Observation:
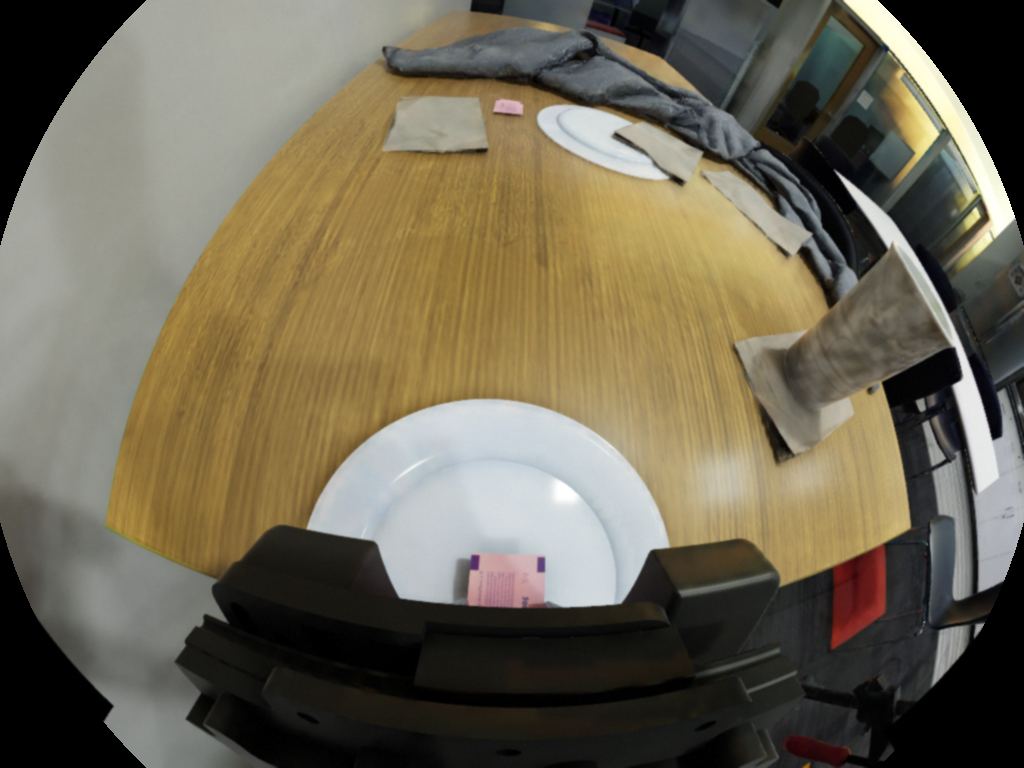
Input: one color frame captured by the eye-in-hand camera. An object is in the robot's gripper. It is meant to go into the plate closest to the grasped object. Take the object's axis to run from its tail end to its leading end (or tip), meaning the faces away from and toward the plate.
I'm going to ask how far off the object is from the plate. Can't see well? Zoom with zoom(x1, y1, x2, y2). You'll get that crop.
zoom(90, 158, 700, 768)
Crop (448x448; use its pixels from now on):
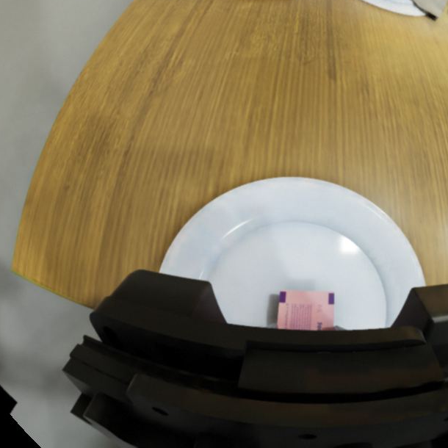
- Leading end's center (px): (305, 338)
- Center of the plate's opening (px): (300, 314)
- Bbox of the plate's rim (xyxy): [167, 188, 417, 428]
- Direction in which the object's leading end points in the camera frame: [-0.02, 0.42, 0.91]

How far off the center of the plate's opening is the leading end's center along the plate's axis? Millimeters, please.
Unclear from nearly end-on: probably 0 to 16 mm. A look from the side would help.
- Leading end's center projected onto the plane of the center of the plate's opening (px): (303, 336)
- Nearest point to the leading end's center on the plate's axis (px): (301, 315)

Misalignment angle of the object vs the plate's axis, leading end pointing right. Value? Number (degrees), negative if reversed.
9

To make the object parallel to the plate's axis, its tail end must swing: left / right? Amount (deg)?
Right, 9 degrees

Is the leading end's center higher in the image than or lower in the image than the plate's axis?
Lower

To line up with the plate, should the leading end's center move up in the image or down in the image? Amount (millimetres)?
Up, 14.7 mm

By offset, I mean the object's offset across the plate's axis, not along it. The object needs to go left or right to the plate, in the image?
Left

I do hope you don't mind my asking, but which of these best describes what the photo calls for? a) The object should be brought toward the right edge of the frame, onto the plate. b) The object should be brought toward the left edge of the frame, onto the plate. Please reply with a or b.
b
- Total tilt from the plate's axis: 9 degrees
